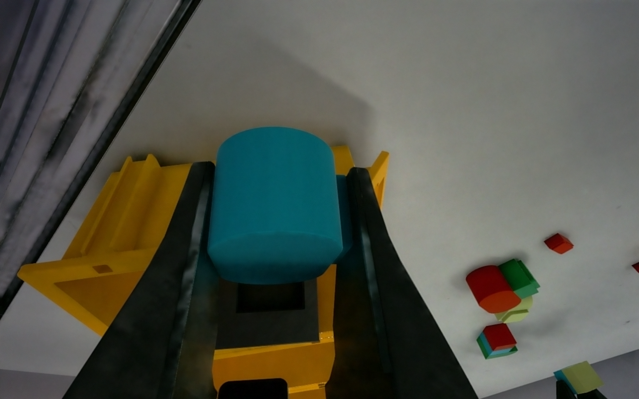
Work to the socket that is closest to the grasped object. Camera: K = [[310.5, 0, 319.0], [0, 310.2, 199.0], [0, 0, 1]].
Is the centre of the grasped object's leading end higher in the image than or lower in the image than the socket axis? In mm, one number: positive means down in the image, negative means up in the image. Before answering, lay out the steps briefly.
Leading end at (271, 248), socket at (271, 280)
Gap along the axis ≈ 66.0 mm
Pushed straight in, it lands at (269, 259)
Its miss has a component of 21.1 px up in the image
Scale that way ≈ 1.6 px/mm
Offset = 21.1 / 1.6 = 13.2 mm
=> -13.2
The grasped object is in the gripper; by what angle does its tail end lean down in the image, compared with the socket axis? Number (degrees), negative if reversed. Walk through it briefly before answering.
Leading end at (271, 248)
50 mm back along its center line: (277, 198)
If it were straight, that would be at (275, 229)
The difference has a component of 31.9 px up in the image
At about 3.31 px/mm, that's 31.9 / 3.31 = 9.6 mm
Its tail end leans asin(9.6 / 50) = 11° that way, so its leading end points down in the image
=> -11
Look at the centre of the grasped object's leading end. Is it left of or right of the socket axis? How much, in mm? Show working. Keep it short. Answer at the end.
Leading end at (271, 248), socket at (271, 280)
Gap along the axis ≈ 66.0 mm
Pushed straight in, it lands at (269, 259)
Its miss has a component of 1.9 px left
Scale that way ≈ 1.58 px/mm
Offset = 1.9 / 1.58 = 1.2 mm
=> Left, 1.2 mm
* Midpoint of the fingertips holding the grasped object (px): (283, 186)
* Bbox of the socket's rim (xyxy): [235, 249, 305, 313]
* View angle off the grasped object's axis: 17°
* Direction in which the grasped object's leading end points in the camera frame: [-0.17, 0.44, 0.88]
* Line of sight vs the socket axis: 1°
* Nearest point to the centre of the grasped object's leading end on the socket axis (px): (273, 278)
